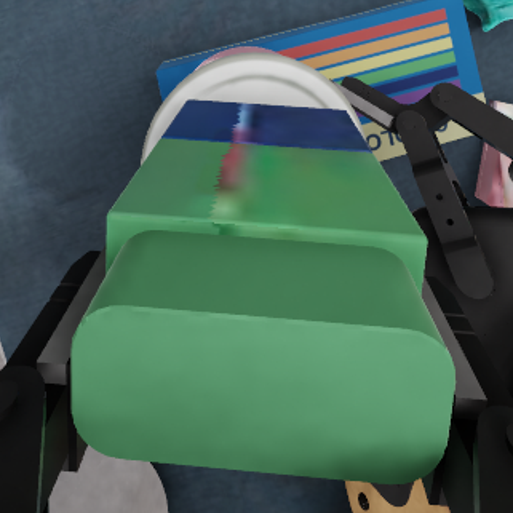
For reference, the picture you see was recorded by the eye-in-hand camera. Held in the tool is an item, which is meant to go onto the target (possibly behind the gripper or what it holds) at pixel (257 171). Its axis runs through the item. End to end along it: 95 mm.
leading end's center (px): (261, 179)
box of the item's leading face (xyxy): [180, 98, 347, 258]
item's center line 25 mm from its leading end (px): (260, 217)
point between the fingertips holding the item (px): (258, 275)
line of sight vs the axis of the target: 20°
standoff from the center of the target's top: 7 mm
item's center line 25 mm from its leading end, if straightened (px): (266, 209)
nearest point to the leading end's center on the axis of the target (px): (258, 178)
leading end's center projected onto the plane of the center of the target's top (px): (260, 173)

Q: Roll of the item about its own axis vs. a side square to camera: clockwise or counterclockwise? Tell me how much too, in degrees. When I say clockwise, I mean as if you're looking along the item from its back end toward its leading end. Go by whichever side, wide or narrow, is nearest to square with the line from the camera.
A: 2° clockwise

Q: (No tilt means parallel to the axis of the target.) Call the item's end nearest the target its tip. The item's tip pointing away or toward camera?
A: toward

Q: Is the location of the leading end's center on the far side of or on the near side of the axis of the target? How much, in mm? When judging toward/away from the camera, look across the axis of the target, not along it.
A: 1 mm to the far side
